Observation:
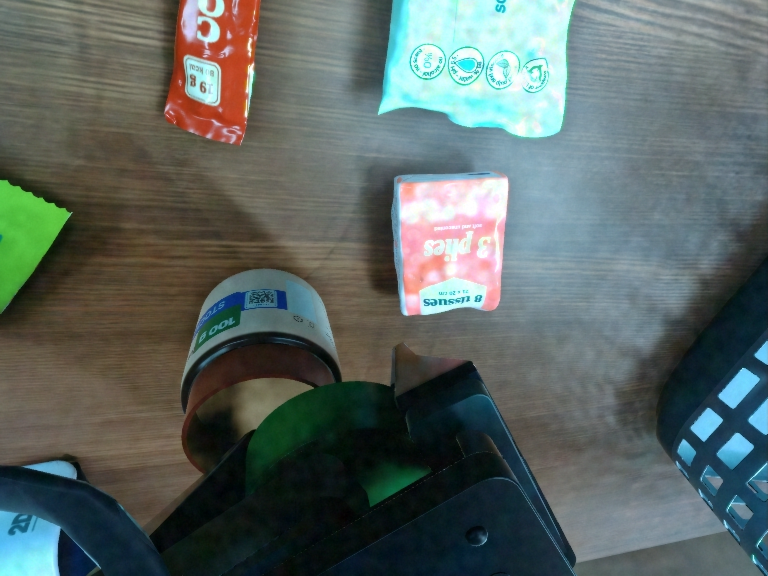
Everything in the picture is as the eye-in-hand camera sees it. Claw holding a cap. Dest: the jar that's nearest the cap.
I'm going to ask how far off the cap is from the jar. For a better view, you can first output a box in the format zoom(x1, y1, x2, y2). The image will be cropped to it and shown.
zoom(100, 136, 540, 576)
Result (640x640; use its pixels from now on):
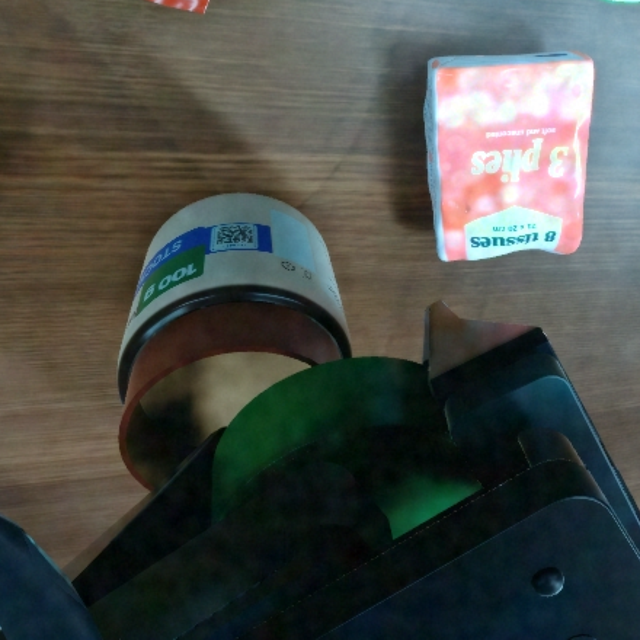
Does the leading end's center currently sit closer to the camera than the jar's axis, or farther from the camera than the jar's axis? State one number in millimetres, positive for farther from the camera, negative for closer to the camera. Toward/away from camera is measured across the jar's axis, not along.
1
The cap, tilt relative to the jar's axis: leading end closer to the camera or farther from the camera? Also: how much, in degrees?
0°
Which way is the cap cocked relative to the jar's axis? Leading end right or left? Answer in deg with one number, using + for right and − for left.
0
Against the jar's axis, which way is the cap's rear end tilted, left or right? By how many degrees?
0°
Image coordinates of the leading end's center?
[350, 457]
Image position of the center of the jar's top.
[241, 434]
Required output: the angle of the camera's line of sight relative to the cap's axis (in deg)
51°
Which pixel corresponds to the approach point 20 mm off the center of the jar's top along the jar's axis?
[241, 499]
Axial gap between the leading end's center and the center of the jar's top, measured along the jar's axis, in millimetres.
13 mm
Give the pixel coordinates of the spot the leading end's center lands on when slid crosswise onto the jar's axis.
[241, 474]
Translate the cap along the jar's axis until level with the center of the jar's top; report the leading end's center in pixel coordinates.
[342, 420]
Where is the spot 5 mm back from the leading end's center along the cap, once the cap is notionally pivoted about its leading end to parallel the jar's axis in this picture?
[353, 474]
